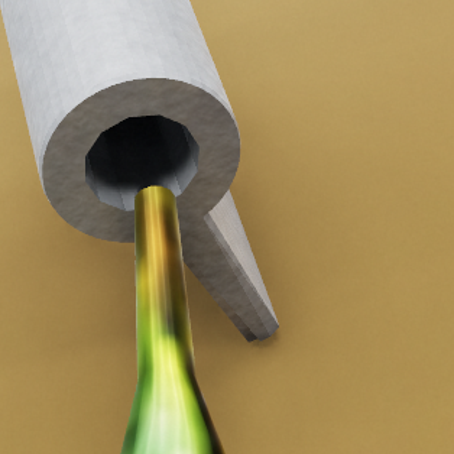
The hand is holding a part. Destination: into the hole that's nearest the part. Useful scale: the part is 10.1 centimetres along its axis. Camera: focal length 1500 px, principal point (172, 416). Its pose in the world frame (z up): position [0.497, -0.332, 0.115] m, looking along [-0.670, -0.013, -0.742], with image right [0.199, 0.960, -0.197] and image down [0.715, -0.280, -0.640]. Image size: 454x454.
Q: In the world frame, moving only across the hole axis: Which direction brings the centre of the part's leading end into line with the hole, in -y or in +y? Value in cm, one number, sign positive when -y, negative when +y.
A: 0.01
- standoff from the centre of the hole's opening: 0.26 cm
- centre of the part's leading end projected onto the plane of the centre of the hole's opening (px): (148, 179)
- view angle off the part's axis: 48°
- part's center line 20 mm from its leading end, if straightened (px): (212, 384)
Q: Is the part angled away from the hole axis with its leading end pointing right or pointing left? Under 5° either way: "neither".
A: right
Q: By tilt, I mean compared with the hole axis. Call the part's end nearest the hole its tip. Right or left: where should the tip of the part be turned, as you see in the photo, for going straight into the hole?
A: left
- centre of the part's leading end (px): (154, 200)
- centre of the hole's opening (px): (142, 164)
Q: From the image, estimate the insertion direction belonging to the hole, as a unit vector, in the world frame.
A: [-1.00, 0.00, 0.00]
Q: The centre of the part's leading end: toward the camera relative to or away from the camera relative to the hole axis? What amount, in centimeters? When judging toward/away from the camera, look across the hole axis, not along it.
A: away, 0.16 cm
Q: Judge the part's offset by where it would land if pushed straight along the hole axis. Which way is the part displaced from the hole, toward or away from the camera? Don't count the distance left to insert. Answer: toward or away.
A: away
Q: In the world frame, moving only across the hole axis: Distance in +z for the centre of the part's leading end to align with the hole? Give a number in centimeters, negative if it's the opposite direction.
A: 0.16
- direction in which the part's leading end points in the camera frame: [-0.06, -0.83, 0.56]
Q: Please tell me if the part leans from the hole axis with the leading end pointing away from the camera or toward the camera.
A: toward
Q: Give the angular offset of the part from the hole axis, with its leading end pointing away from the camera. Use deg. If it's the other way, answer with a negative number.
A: -7
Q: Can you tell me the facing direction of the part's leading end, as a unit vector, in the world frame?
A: [-0.98, 0.17, 0.13]
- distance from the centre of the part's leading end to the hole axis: 0.16 cm
